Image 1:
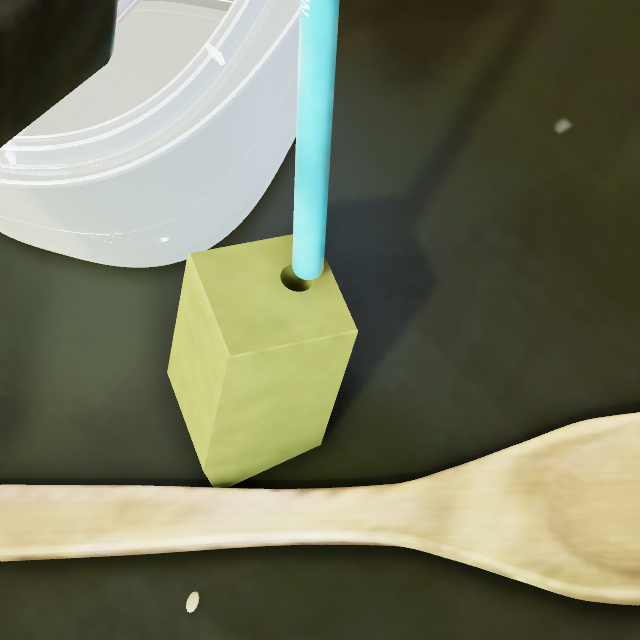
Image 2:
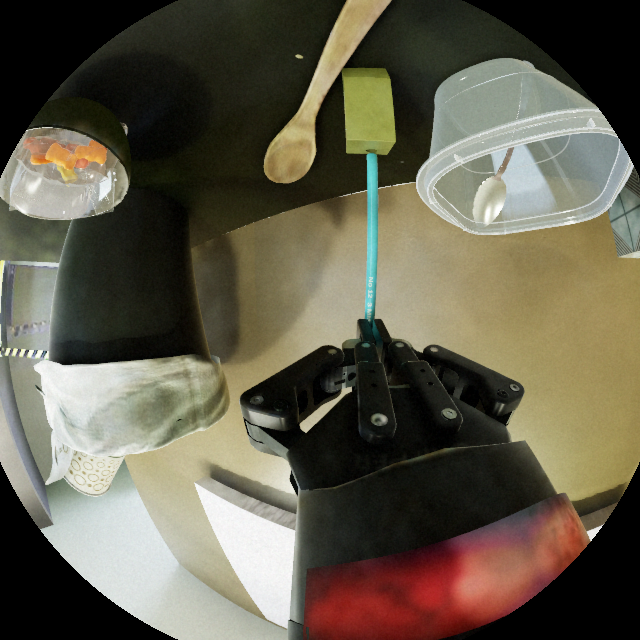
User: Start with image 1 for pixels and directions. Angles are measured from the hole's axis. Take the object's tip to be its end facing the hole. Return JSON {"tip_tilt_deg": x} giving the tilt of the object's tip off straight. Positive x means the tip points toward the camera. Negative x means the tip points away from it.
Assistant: {"tip_tilt_deg": -6}
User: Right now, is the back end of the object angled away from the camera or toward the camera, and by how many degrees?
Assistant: Toward the camera, 6 degrees
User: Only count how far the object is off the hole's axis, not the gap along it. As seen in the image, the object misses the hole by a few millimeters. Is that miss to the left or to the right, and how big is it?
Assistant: To the right, 2 mm
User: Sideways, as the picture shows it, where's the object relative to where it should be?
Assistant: Too far right
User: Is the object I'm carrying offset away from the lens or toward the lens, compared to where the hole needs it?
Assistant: It's offset away from the lens.
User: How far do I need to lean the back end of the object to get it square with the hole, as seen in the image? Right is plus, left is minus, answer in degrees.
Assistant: 7°
